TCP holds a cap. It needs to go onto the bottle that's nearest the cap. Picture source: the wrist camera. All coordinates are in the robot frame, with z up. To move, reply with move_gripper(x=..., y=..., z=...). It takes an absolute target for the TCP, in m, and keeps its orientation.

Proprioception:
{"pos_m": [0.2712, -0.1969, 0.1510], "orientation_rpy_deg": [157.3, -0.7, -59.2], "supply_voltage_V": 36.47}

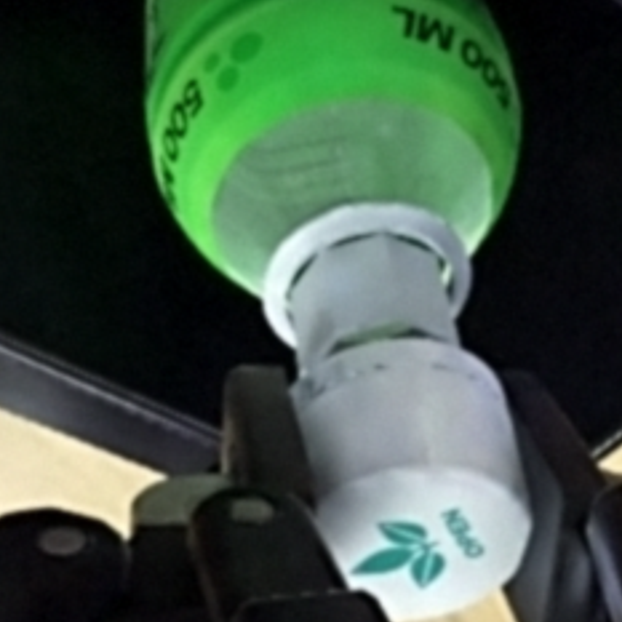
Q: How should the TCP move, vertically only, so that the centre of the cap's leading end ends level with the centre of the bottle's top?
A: move_gripper(x=0.2712, y=-0.1969, z=0.1329)
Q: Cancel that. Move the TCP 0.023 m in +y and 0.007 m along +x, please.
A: move_gripper(x=0.2782, y=-0.1739, z=0.1510)
